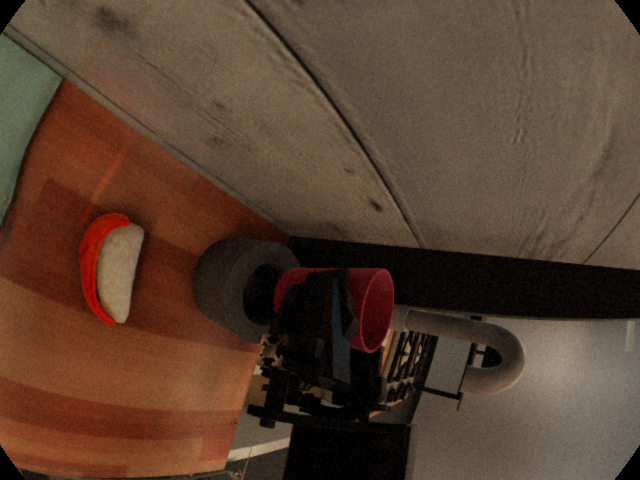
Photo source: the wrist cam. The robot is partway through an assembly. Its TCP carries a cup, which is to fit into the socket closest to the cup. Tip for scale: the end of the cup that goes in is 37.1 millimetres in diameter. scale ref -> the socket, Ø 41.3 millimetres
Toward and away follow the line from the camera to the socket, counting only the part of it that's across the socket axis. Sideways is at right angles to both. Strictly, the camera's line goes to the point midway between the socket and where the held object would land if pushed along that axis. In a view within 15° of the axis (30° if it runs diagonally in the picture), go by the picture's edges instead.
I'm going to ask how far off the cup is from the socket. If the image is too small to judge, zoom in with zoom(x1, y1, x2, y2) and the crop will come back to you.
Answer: zoom(200, 200, 420, 420)
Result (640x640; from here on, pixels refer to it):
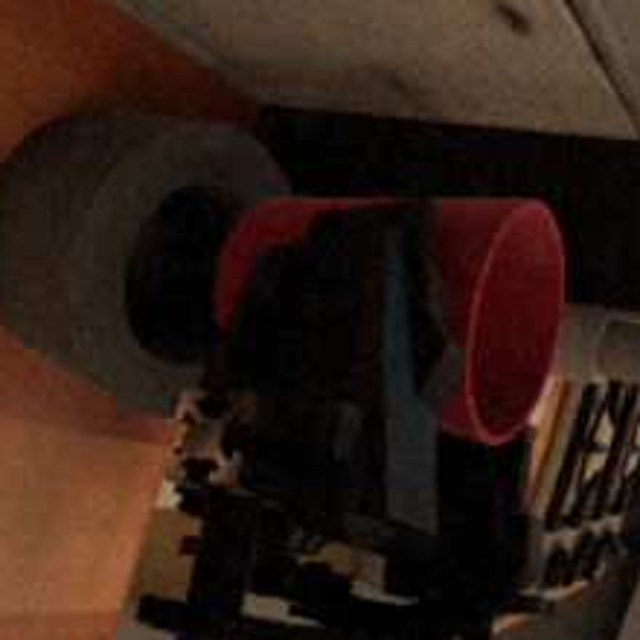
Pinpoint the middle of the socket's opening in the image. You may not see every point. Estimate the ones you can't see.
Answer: (200, 275)
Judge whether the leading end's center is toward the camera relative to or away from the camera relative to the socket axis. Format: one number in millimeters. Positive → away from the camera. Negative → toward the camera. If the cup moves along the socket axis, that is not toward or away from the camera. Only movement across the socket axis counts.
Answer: 1
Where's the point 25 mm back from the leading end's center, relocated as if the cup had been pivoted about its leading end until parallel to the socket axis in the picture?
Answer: (369, 307)
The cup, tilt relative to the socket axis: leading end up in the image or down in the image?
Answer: down
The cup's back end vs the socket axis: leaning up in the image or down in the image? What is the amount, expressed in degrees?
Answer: up, 3.9°
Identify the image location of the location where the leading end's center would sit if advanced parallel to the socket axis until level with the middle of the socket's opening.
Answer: (209, 260)
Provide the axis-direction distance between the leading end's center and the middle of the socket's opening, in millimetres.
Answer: 18 mm
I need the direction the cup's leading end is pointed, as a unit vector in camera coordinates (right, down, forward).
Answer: [-0.82, -0.02, 0.58]
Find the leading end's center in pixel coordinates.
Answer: (270, 279)
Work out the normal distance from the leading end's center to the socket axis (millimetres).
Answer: 4 mm
